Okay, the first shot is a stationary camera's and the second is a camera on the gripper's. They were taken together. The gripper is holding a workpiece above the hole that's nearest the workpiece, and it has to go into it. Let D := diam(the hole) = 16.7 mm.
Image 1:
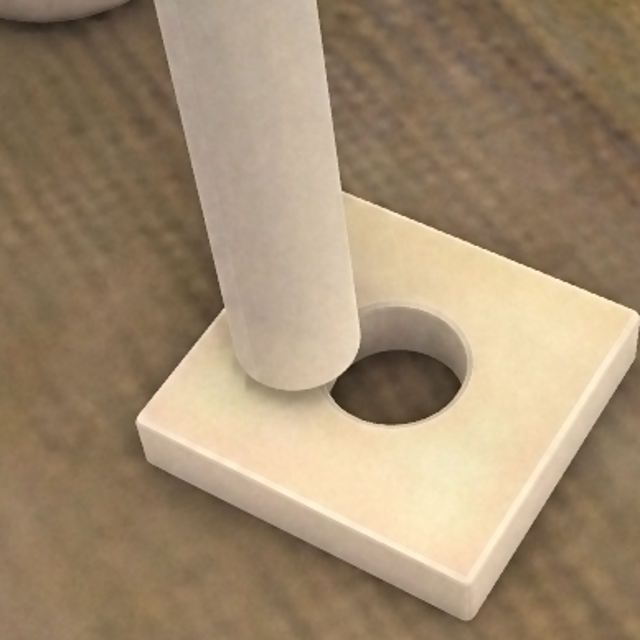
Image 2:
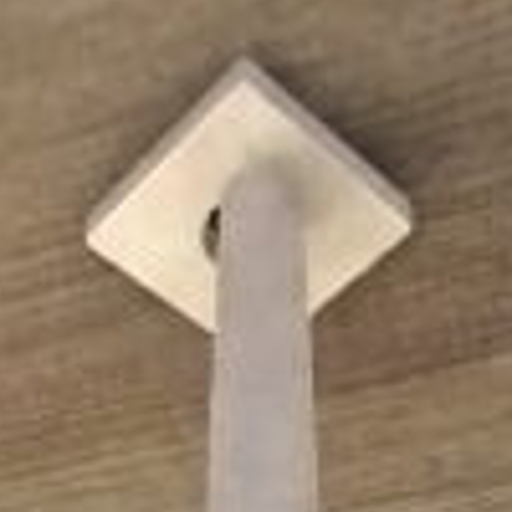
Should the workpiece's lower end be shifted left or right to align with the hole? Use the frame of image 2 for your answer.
left

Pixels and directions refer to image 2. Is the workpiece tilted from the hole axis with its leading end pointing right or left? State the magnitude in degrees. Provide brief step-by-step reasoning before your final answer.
Leading end at (261, 201)
50 mm back along its center line: (260, 388)
If it were straight, that would be at (251, 389)
The difference has a component of 8.3 px right
At about 6.71 px/mm, that's 8.3 / 6.71 = 1.2 mm
Its rear end leans asin(1.2 / 50) = 1° that way, so its leading end points left
Answer: left, 1 degree

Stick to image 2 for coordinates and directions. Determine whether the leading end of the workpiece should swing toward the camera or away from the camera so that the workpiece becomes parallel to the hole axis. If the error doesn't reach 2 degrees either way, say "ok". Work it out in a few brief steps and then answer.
Leading end at (261, 201)
50 mm back along its center line: (260, 388)
If it were straight, that would be at (251, 389)
The difference has a component of 1.2 px toward the camera
At about 5.01 px/mm, that's 1.2 / 5.01 = 0.2 mm
Its rear end leans asin(0.2 / 50) = 0° that way
Answer: ok

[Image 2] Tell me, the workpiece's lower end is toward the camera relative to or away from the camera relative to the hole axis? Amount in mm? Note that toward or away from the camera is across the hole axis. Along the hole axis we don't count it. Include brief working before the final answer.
Image 2: leading end at (261, 201), hole at (249, 238)
Image 1: leading end at (297, 341), hole at (393, 362)
Let g be the gap along the axis, d the offset away from image 2's camera, and s the offset to the right in image 2
s ≈ 1.9 mm
In image 2 it looks -6.5 mm out along the axis: 0.57 g + 0.82 d - 0.01 s = -6.5
In image 1 it looks -11.1 mm across the axis (right is positive): 1.0 d - 0.09 s = -11.1
Solving: g = 4.4 mm, d = -10.9 mm
Answer: toward, 10.9 mm

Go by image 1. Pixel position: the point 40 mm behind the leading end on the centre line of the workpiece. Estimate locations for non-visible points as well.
(257, 88)

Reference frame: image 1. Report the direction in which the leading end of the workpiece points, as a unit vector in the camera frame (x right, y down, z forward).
[0.06, 0.59, 0.80]

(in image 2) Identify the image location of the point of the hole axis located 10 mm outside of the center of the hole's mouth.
(247, 270)

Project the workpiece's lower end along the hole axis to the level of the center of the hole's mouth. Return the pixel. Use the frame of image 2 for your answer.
(262, 188)

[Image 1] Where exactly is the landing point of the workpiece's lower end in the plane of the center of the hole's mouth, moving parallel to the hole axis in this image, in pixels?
(300, 363)
